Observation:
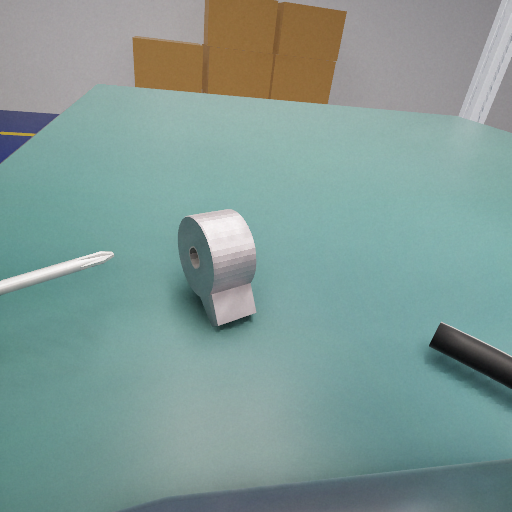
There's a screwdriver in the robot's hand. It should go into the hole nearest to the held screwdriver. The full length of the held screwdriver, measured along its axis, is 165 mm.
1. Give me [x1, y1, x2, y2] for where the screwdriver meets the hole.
[0, 150, 230, 380]
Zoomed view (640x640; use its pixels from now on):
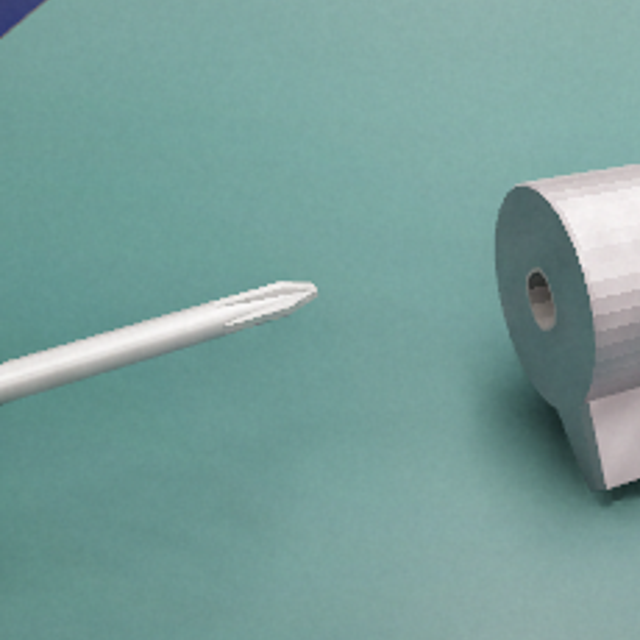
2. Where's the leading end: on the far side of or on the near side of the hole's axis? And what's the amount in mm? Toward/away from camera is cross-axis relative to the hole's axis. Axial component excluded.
6.3 mm to the near side
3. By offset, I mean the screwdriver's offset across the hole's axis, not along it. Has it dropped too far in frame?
No
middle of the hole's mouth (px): [540, 299]
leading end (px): [315, 289]
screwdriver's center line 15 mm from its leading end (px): [182, 329]
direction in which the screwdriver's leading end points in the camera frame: [0.83, -0.31, 0.46]
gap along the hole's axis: 30.4 mm
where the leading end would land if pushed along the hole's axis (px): [546, 244]
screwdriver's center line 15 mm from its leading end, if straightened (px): [178, 316]
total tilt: 7°
